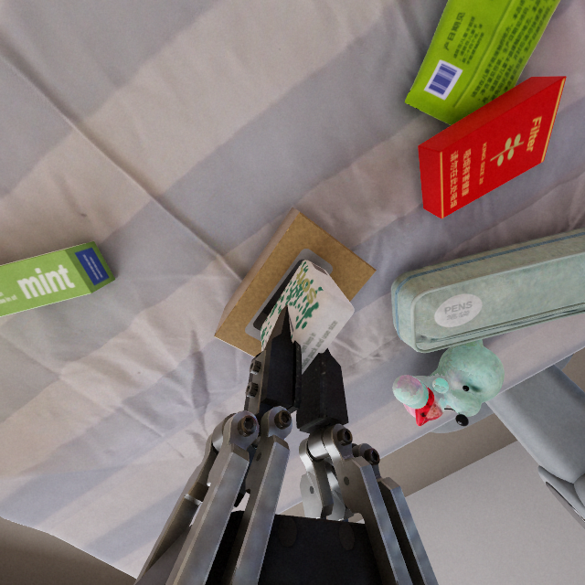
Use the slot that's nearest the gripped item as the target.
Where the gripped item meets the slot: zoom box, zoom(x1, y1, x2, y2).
zoom(210, 160, 370, 320)
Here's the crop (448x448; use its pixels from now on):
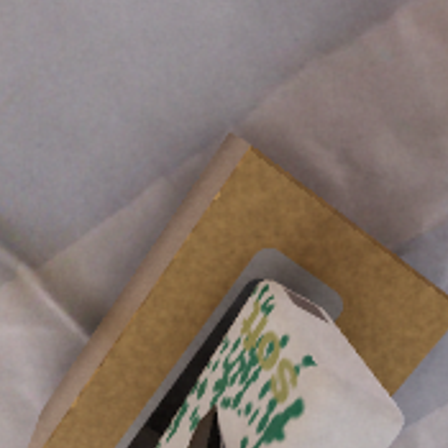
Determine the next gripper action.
Swing the gripped item's rear end 3° to the left and 5° nearer to the camera, pivoting on its leading end. Roll it 5° clockwise, as seen from its rear end. Move the gripped item 2.9 mm to the left and 3.3 mm further from the camera. Then guide it straight in.
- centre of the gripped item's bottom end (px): (228, 393)
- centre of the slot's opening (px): (216, 394)
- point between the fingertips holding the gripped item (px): (243, 422)
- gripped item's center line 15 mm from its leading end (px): (239, 426)
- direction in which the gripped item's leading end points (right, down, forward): [-0.15, -0.44, 0.89]
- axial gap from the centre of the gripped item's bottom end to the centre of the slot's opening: 8.1 mm
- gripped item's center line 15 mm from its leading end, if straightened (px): (234, 422)
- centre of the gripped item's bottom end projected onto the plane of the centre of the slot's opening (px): (225, 379)
